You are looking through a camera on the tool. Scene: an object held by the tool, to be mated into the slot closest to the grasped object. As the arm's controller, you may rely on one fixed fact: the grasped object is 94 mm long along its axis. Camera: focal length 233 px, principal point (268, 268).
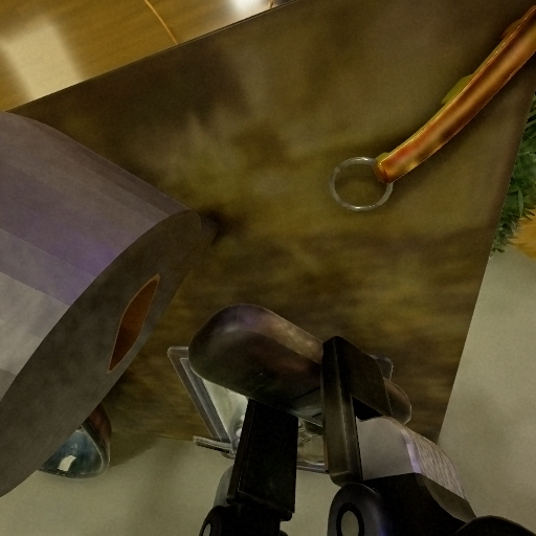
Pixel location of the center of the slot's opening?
(132, 327)

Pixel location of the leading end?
(200, 330)

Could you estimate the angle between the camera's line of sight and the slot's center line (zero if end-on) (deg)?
78

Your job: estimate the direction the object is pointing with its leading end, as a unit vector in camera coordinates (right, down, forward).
[-0.78, -0.52, -0.35]

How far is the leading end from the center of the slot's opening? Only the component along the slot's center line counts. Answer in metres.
0.0189 m

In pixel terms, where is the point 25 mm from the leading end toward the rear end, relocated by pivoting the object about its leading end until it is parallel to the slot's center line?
(270, 366)

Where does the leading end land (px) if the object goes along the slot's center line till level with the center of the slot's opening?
(143, 300)

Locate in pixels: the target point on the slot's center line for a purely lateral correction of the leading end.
(186, 354)

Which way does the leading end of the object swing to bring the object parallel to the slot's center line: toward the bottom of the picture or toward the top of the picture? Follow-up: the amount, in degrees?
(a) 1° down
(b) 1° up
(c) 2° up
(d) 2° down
c

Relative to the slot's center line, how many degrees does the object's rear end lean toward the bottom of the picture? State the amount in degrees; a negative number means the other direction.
-2

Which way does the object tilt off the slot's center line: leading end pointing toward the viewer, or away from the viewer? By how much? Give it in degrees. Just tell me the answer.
14° toward

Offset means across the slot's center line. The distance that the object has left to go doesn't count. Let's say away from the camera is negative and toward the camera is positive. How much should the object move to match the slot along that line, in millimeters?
-8.6 mm

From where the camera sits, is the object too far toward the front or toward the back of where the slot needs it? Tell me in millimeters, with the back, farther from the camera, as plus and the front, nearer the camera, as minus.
-8.6 mm
